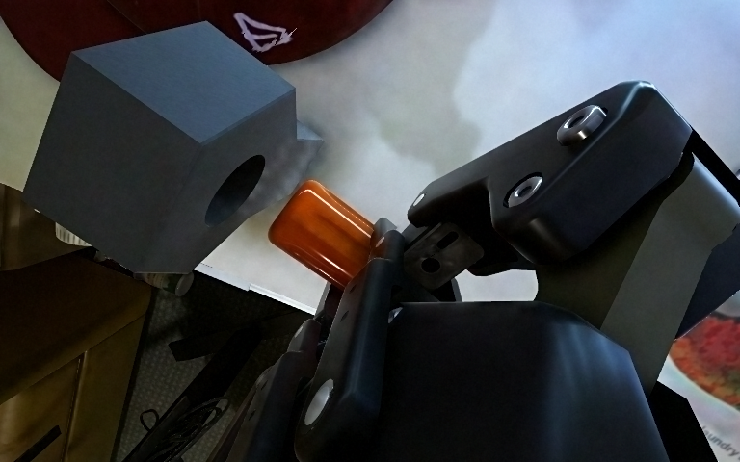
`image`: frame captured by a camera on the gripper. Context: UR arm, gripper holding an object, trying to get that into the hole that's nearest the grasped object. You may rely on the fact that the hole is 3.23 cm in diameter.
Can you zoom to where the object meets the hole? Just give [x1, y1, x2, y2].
[160, 40, 430, 310]
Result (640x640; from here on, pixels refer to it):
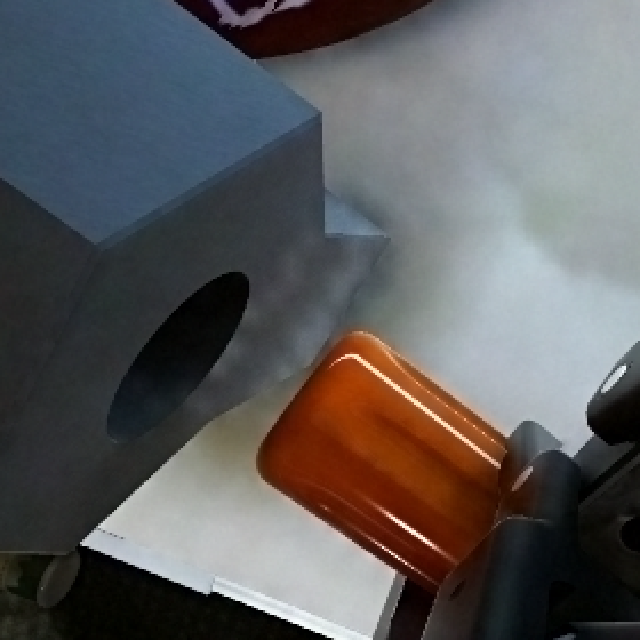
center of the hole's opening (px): (183, 358)
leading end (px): (299, 393)
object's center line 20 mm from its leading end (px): (395, 462)
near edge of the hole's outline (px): (149, 338)
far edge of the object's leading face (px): (301, 396)
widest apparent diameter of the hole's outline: 213 px
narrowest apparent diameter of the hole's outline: 67 px
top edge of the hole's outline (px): (246, 276)
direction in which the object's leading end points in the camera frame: [-0.78, -0.59, -0.21]
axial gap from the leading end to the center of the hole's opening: 15.9 mm
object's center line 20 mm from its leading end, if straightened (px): (396, 462)

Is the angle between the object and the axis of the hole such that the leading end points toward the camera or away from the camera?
toward

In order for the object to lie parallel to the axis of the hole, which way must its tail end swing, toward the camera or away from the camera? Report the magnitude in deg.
7° toward

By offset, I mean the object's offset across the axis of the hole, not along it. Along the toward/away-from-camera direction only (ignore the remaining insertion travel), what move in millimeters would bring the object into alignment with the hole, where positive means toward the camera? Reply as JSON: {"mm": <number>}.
{"mm": 9.1}

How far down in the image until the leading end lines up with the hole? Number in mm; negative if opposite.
6.2
